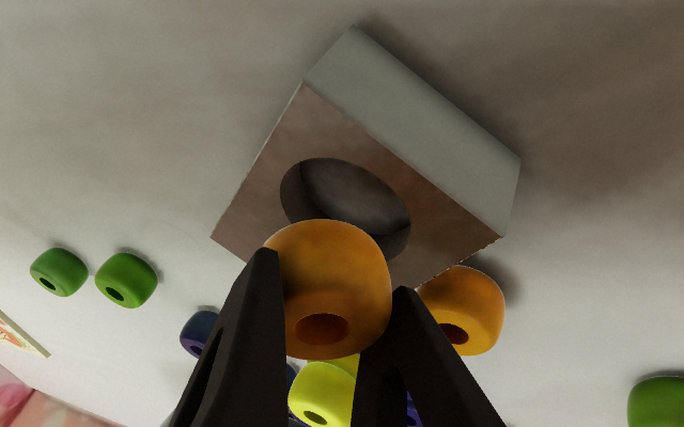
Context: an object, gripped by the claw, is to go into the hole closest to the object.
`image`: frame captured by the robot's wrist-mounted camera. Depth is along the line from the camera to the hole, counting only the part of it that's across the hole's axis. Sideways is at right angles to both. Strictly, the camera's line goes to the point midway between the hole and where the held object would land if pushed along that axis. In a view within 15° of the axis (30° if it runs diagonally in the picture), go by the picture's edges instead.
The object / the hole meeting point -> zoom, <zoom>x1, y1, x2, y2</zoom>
<zoom>200, 100, 480, 380</zoom>
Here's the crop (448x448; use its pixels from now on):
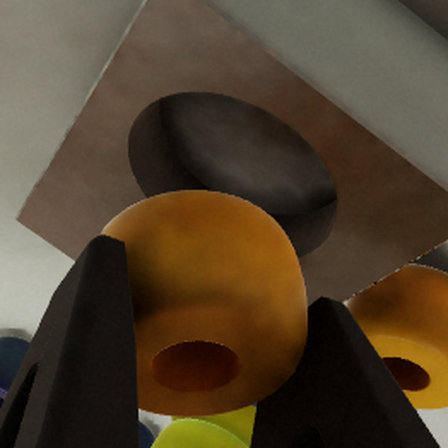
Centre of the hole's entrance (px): (228, 184)
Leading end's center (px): (191, 251)
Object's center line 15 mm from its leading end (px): (194, 343)
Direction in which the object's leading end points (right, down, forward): [-0.06, -0.68, 0.73]
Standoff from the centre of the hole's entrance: 14.0 mm
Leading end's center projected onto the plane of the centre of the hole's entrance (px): (230, 183)
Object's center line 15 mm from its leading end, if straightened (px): (142, 338)

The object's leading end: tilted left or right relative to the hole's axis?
Left

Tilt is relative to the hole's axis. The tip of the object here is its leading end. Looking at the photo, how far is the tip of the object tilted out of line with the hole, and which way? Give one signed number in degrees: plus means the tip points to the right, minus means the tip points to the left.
-23°

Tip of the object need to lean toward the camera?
Yes

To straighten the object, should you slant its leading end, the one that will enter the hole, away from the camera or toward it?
toward
